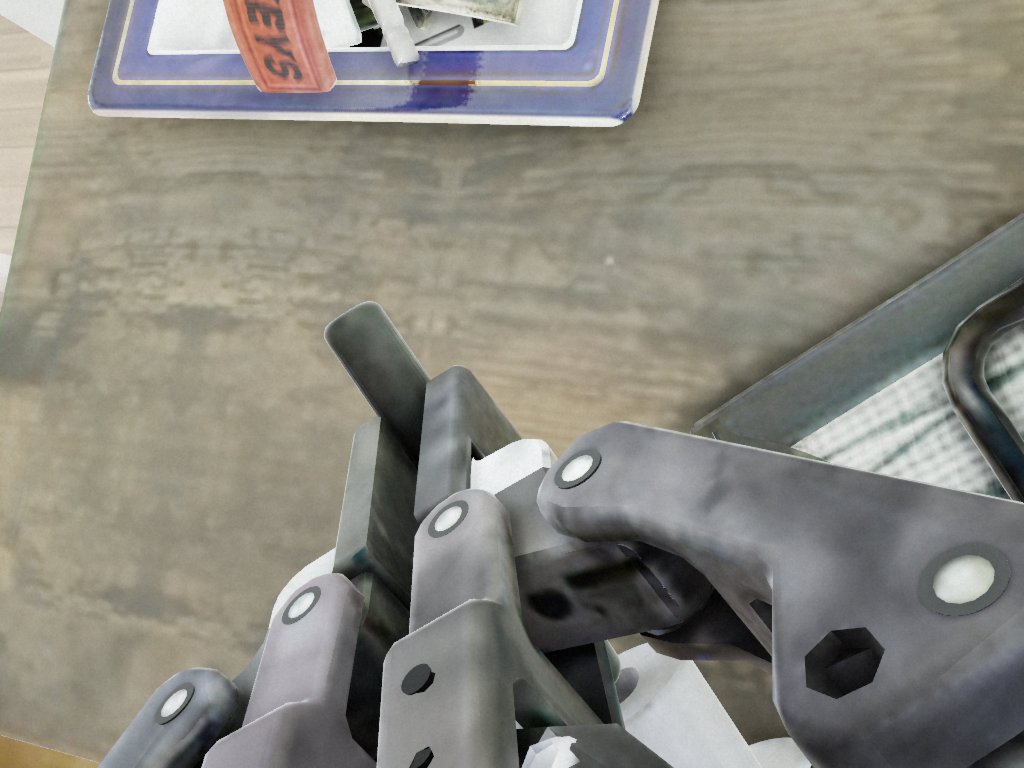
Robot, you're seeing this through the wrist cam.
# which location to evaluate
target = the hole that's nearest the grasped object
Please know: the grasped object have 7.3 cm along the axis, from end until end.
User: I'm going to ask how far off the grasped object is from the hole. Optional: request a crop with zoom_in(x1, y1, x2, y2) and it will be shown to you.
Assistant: zoom_in(530, 620, 660, 750)
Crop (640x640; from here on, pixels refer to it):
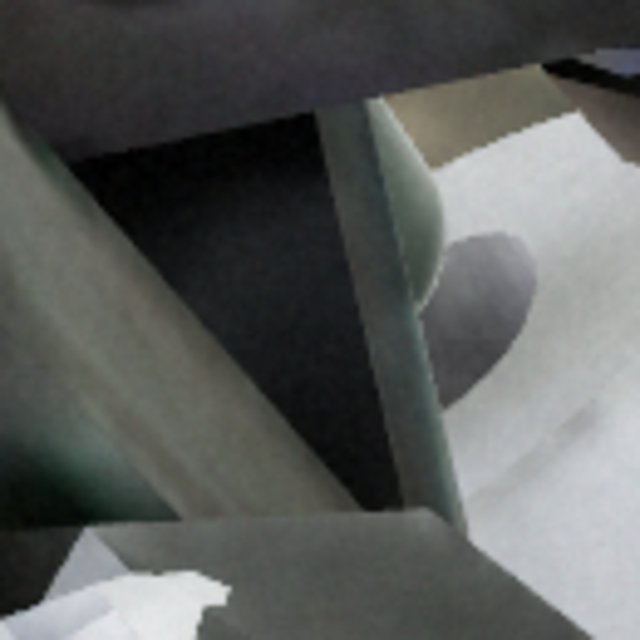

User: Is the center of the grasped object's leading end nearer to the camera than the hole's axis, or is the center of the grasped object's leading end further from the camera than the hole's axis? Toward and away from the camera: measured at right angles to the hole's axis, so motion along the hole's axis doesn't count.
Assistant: Nearer

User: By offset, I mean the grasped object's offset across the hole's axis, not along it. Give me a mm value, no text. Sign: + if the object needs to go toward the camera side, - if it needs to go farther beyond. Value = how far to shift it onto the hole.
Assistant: -2.4

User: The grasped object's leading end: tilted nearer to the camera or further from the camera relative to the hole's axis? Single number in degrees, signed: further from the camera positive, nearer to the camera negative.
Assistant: 0

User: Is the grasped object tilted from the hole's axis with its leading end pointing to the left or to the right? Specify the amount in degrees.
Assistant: 1° right

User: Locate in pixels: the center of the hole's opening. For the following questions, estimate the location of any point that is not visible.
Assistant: [392, 355]

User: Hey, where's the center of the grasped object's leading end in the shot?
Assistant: [343, 324]

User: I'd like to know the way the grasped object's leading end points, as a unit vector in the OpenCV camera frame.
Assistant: [0.56, 0.83, 0.05]

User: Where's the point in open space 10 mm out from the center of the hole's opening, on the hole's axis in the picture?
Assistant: [229, 109]

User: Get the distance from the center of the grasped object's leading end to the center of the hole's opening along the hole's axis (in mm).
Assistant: 2.6

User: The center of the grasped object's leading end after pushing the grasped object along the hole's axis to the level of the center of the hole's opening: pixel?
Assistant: [386, 390]

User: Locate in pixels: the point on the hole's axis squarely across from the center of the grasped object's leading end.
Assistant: [349, 290]
